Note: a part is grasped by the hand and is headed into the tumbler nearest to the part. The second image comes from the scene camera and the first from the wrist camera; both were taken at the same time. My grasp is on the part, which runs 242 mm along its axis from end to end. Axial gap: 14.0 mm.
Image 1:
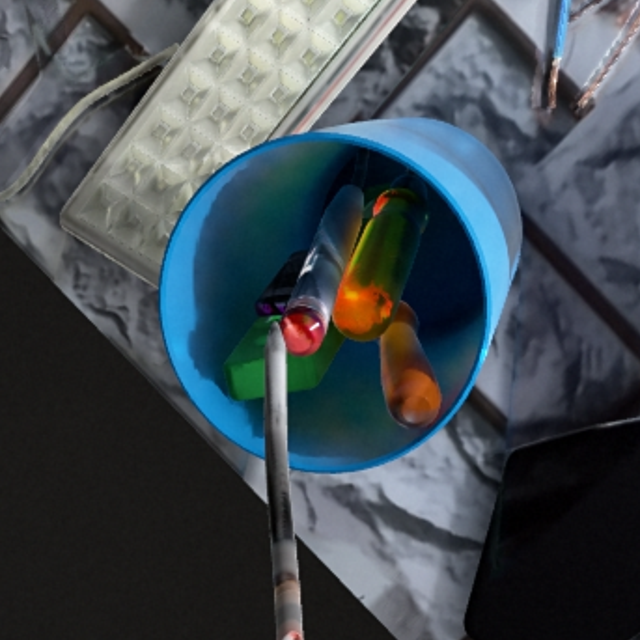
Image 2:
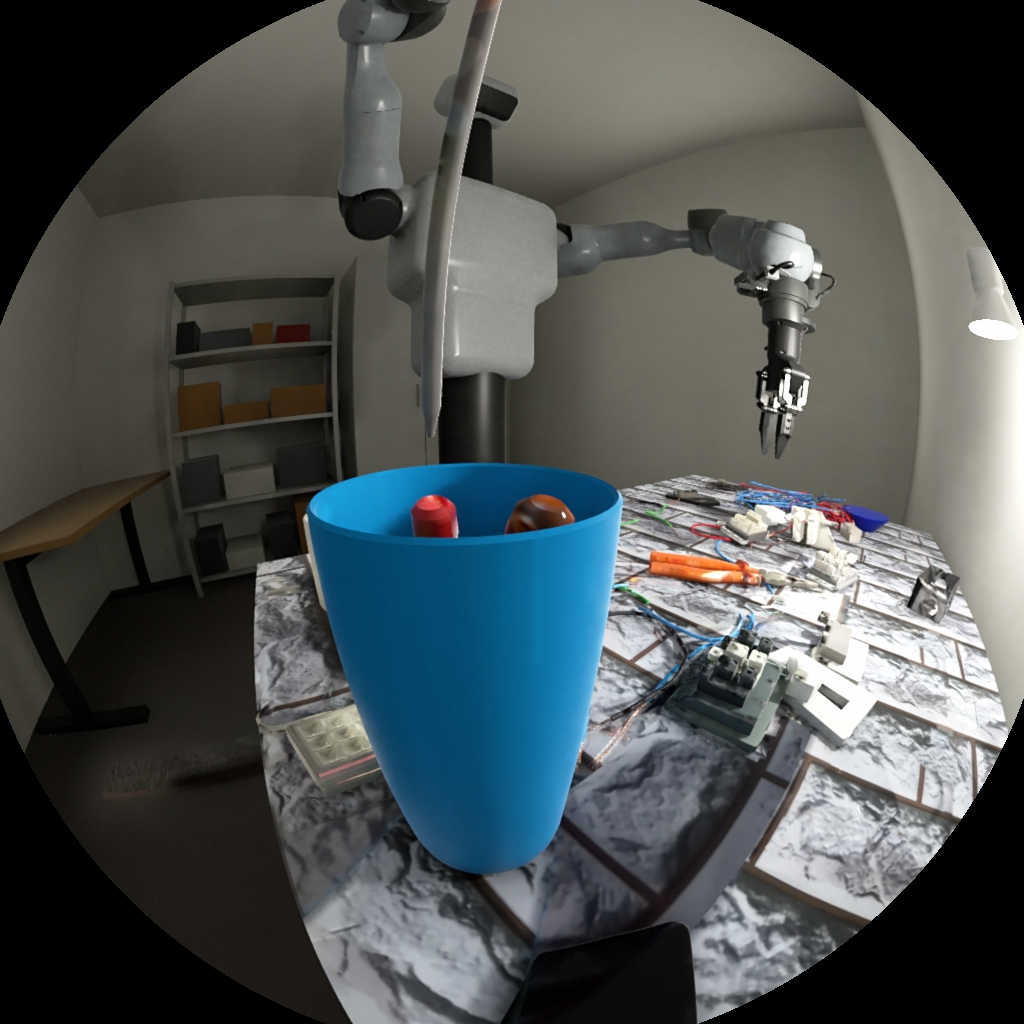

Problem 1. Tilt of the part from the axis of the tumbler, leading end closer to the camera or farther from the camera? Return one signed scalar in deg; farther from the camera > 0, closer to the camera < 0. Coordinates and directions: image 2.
25

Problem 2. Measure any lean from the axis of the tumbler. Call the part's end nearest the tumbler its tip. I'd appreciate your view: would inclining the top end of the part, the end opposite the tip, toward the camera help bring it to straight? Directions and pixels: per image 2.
No

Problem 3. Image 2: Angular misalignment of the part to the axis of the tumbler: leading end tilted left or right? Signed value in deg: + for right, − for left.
-8

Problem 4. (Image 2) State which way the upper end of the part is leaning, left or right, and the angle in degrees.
Right, 8 degrees
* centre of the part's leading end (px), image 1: (274, 325)
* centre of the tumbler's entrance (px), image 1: (320, 309)
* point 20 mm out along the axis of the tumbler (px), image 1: (304, 323)
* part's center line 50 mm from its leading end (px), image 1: (290, 443)
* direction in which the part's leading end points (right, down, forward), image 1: [-0.08, -0.65, 0.75]
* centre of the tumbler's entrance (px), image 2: (463, 487)
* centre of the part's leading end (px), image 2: (430, 436)
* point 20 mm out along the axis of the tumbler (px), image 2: (462, 412)
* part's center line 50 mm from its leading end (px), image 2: (458, 241)
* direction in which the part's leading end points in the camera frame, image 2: [-0.21, 0.75, 0.63]
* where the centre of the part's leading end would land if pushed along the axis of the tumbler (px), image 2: (431, 487)
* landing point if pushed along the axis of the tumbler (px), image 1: (286, 315)
